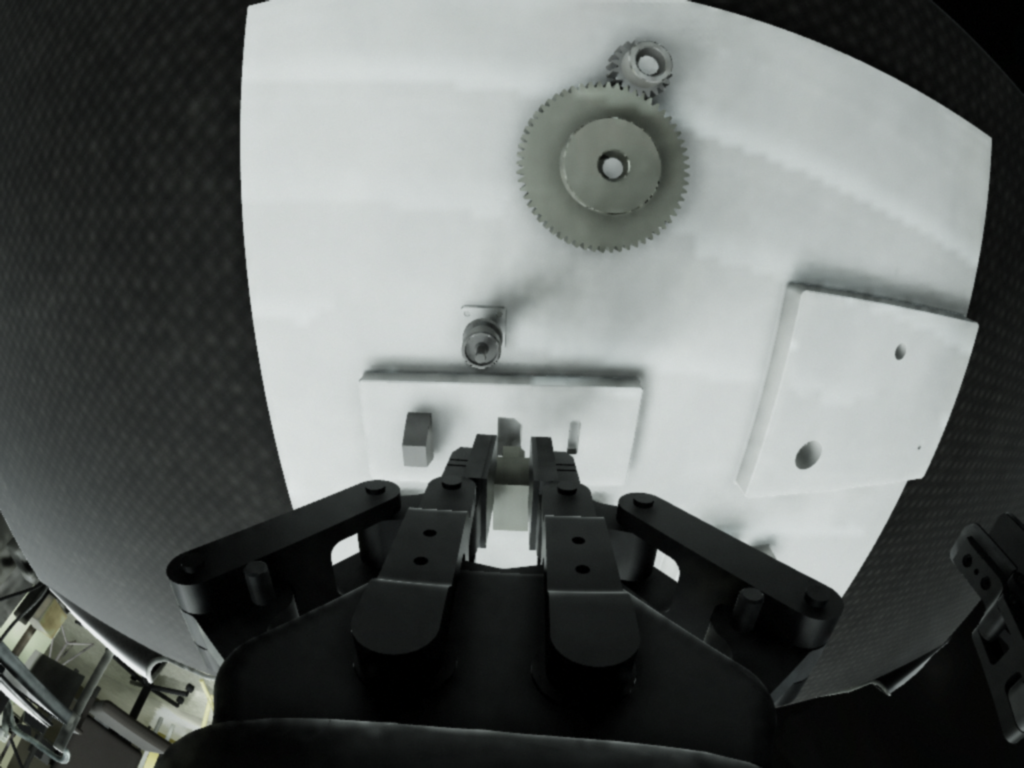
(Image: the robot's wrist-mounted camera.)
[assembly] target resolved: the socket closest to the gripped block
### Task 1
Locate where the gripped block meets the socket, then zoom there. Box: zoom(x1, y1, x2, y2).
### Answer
zoom(450, 360, 610, 520)
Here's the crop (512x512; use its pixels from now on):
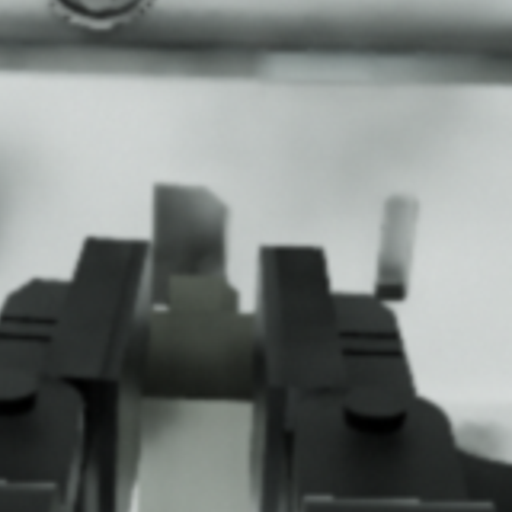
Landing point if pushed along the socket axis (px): (200, 254)
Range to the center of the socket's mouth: 19.3 cm
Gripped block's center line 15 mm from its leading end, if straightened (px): (206, 408)
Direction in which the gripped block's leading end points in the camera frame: [0.04, -0.44, 0.90]
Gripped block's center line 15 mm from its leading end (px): (199, 411)
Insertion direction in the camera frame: [-0.02, -0.42, 0.91]
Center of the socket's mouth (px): (191, 247)
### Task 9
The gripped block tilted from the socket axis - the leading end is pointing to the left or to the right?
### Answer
Right
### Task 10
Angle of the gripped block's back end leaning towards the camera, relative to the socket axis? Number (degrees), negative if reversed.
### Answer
-2
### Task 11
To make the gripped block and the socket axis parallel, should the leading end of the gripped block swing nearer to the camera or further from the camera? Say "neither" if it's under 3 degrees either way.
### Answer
neither
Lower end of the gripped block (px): (203, 333)
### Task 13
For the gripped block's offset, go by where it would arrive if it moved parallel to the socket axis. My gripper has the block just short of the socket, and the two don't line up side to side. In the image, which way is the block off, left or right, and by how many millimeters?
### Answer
Right, 1.3 mm
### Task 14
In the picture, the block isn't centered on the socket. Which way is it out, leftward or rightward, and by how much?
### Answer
Rightward, 1.3 mm
